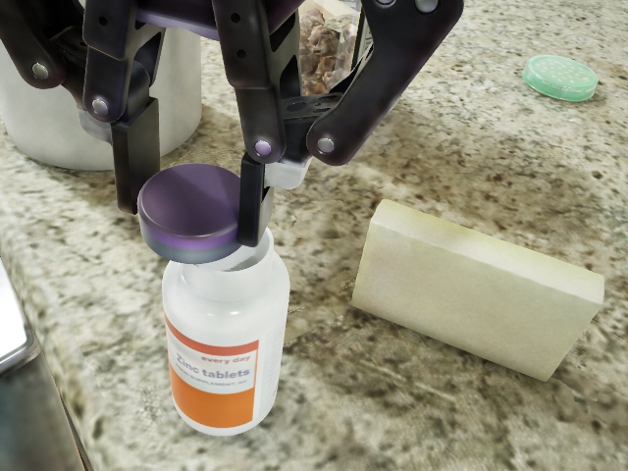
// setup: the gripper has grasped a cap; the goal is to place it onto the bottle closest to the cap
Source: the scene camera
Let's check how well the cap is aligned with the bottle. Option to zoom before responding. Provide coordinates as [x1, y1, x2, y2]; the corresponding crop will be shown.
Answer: [100, 120, 350, 370]
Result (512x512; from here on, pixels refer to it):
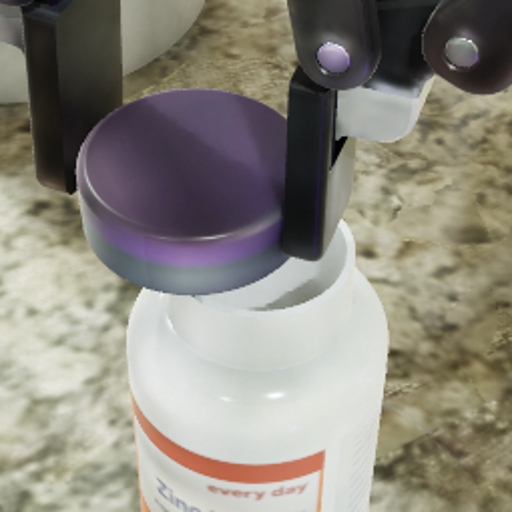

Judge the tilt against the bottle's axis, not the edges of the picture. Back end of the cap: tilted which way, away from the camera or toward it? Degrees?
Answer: Toward the camera, 2.4°

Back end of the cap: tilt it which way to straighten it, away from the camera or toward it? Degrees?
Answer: Away from the camera, 2.4°

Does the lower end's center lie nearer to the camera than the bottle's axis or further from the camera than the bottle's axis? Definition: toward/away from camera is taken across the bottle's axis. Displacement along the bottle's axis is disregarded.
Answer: Further

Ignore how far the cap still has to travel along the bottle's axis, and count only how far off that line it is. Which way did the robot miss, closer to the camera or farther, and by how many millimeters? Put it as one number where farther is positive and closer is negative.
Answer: +4.0 mm

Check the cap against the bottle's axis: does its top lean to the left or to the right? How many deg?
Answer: 1.0° left

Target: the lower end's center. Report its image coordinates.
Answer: [198, 214]

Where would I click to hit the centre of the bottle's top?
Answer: [261, 248]

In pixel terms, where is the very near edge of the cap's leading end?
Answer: [196, 297]

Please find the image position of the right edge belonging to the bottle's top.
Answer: [356, 247]

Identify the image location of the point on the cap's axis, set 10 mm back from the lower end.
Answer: [195, 173]

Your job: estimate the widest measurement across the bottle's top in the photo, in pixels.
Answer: 191

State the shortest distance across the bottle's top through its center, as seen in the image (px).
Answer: 131

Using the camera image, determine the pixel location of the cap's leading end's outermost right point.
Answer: [309, 212]

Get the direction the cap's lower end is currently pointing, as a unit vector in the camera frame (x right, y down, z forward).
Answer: [-0.10, 0.69, 0.71]

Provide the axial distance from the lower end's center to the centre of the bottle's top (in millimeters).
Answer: 4.7

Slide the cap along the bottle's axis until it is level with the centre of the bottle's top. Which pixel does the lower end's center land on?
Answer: [198, 233]
